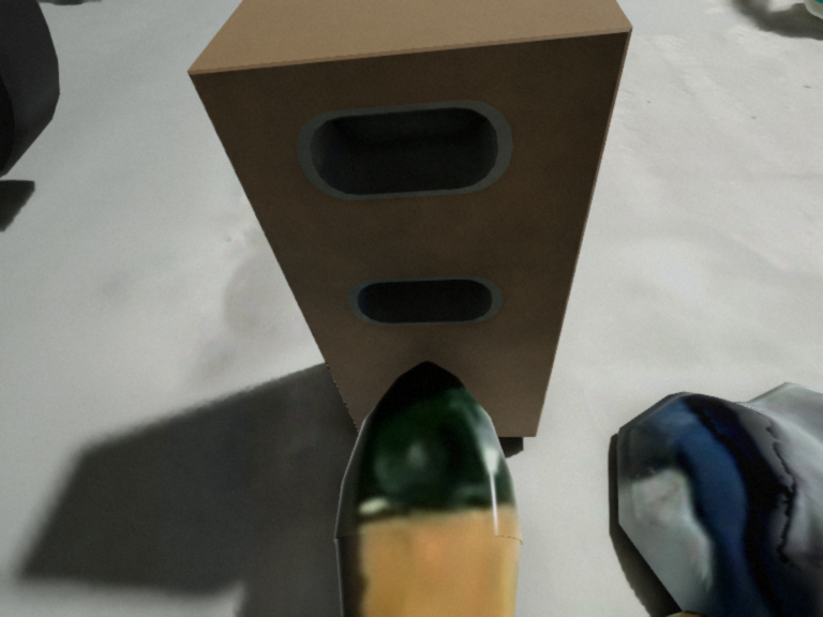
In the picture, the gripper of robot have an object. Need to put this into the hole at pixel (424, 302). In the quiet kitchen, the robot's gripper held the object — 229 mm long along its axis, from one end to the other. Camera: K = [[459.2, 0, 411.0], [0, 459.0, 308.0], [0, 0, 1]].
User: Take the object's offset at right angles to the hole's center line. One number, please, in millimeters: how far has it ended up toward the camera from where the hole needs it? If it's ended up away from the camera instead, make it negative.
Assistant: -19.9 mm
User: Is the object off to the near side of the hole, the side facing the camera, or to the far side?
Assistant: far
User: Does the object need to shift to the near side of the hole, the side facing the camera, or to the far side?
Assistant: near
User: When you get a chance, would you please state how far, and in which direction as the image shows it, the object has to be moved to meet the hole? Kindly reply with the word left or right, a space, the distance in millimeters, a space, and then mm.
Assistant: left 1.4 mm
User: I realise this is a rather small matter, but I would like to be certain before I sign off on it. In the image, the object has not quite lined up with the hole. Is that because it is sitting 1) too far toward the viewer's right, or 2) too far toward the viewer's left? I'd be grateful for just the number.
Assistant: 1
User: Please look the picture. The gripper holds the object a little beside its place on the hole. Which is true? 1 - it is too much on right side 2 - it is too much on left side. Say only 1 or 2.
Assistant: 1
